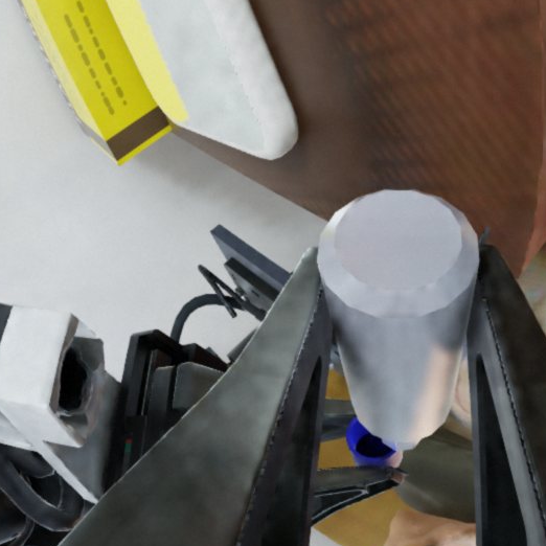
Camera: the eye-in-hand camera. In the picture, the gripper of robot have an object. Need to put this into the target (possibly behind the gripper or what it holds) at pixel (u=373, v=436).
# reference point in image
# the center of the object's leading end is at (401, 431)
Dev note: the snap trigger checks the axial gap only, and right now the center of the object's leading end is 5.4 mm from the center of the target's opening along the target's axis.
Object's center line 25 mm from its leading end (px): (400, 406)
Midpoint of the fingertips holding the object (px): (401, 266)
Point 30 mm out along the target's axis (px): (368, 405)
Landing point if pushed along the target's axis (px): (401, 436)
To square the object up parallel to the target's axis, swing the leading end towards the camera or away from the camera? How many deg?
0°
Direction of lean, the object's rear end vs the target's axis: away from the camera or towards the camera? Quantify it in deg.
0°
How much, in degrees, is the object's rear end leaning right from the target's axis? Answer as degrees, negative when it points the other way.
0
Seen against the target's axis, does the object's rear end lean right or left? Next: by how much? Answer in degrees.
0°
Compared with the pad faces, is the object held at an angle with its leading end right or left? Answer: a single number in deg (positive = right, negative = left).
1
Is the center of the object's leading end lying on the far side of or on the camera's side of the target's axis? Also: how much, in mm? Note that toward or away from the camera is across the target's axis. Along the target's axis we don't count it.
1.1 mm to the camera's side
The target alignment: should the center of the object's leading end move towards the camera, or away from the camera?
Away
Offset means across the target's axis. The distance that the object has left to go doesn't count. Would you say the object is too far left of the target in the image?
No
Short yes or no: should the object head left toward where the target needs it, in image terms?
Yes
